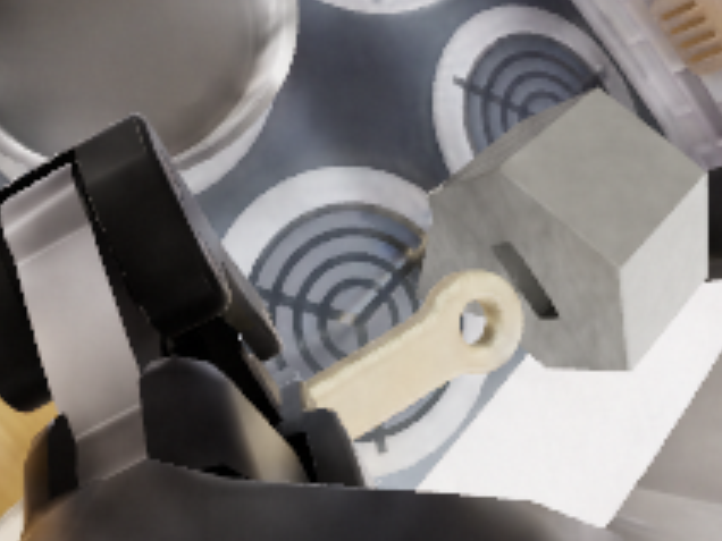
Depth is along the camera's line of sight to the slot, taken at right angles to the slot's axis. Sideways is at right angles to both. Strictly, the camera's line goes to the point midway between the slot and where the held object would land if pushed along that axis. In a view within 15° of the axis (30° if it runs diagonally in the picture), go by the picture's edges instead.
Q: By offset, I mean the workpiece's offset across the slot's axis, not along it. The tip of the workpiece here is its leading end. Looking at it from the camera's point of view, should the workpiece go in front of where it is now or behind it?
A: behind

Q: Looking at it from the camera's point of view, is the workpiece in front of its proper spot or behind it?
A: front

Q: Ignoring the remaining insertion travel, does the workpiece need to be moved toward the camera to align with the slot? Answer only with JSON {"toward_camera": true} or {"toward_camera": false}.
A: {"toward_camera": false}

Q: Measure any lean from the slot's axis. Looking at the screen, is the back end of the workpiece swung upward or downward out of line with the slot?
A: upward
